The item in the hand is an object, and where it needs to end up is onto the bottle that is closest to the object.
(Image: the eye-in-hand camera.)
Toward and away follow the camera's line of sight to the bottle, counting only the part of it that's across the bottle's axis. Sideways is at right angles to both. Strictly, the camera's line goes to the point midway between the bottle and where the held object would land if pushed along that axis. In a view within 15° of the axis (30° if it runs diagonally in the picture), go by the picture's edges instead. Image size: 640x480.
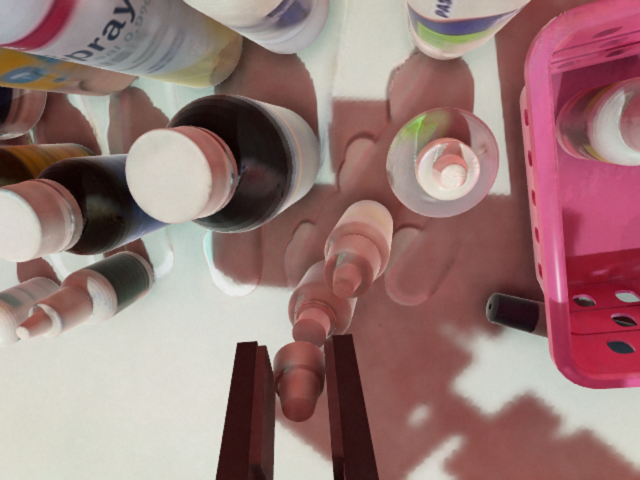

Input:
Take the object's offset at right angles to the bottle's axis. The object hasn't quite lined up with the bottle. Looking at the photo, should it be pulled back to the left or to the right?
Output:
It should be pulled back to the left.

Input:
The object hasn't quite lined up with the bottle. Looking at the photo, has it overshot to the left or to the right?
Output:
It has overshot to the right.

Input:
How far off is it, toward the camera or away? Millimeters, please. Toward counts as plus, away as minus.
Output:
-2.6 mm

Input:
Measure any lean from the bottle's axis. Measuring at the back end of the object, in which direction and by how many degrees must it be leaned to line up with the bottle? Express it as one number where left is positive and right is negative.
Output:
+13°

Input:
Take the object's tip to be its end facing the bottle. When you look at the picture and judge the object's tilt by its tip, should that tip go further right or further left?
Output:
The tip should go further right.

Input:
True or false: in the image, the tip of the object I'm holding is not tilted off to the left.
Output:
False
